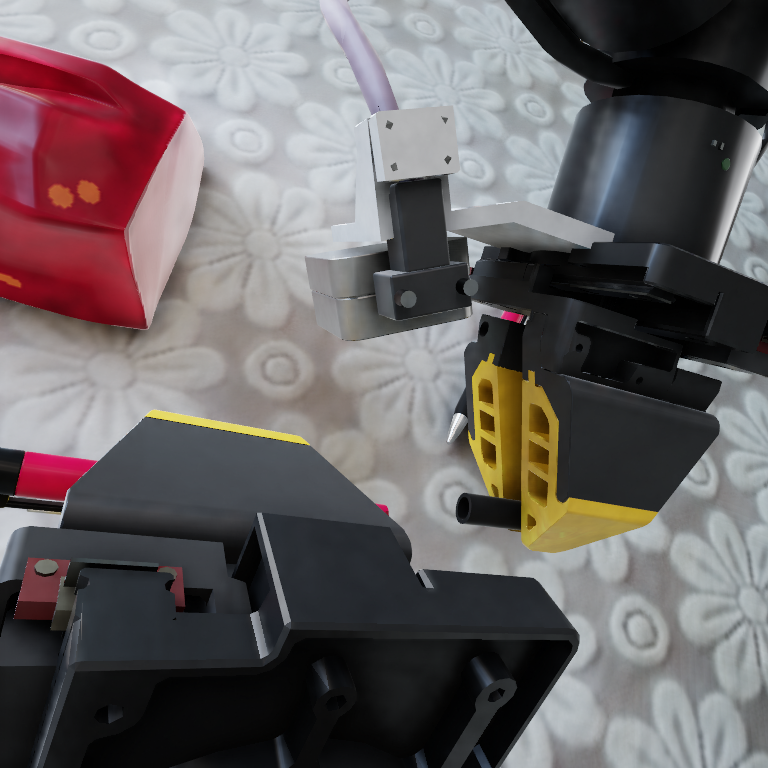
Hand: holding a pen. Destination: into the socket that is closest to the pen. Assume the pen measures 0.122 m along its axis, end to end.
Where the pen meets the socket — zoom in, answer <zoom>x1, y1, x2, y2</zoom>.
<zoom>320, 450, 490, 620</zoom>
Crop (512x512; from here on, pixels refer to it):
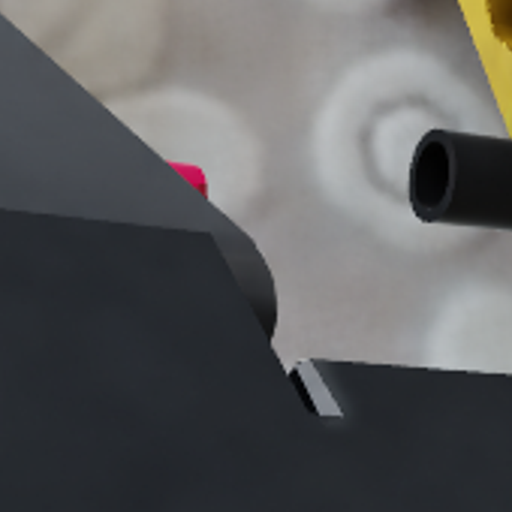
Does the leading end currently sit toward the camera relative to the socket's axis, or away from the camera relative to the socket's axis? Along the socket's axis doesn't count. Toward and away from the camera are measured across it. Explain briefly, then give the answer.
Leading end at (188, 201), socket at (431, 175)
Gap along the axis ≈ 30.4 mm
Pushed straight in, it lands at (441, 230)
Its miss has a component of 15.5 px toward the camera
Scale that way ≈ 4.64 px/mm
Offset = 15.5 / 4.64 = 3.3 mm
So: toward
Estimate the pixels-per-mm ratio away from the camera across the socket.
4.6
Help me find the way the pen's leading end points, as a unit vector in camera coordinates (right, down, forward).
[0.85, 0.21, 0.48]
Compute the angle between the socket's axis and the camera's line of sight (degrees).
60 deg
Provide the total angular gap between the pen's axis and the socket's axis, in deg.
8 deg
